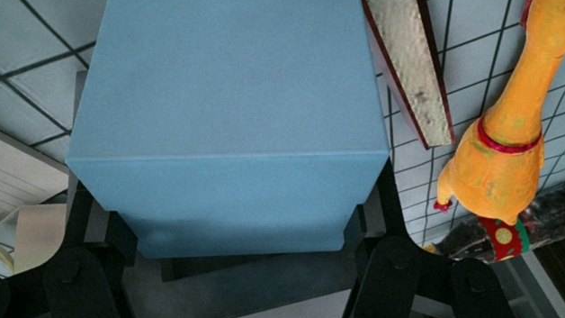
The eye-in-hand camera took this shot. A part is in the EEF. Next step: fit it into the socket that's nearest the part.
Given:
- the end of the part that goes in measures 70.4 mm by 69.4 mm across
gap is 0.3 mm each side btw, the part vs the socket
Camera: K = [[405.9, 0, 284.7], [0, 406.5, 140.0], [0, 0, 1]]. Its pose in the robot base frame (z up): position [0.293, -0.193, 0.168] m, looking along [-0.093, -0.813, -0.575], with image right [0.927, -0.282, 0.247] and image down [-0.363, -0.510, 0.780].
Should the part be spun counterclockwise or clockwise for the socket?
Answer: Counterclockwise

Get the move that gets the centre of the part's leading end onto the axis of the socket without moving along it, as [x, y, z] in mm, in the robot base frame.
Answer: [-0.5, 0.2, 0.9]

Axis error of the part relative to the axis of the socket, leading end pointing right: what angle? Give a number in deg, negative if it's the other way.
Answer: 0

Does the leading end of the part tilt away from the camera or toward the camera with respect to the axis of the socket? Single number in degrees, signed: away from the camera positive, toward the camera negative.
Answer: +4

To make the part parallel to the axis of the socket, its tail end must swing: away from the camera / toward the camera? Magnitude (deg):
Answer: 4 degrees away

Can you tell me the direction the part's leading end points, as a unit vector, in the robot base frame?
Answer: [-0.32, -0.94, -0.08]

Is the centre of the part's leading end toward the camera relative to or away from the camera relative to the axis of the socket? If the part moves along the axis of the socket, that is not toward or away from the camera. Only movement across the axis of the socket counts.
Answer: away

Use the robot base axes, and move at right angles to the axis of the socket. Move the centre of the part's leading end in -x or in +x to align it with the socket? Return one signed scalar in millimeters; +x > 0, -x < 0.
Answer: 0

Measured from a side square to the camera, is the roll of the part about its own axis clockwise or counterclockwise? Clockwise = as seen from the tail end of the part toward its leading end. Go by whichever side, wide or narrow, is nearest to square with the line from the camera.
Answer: clockwise
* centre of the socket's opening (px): (244,178)
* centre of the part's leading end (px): (244,171)
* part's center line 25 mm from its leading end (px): (242,137)
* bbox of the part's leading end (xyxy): [144, 102, 340, 259]
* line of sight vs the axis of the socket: 32 degrees
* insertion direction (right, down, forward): [-0.04, 0.60, 0.80]
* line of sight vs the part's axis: 28 degrees
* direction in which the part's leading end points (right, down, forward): [-0.05, 0.54, 0.84]
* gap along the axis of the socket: 4 mm
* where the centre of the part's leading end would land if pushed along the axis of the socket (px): (245,176)
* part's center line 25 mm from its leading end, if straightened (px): (242,132)
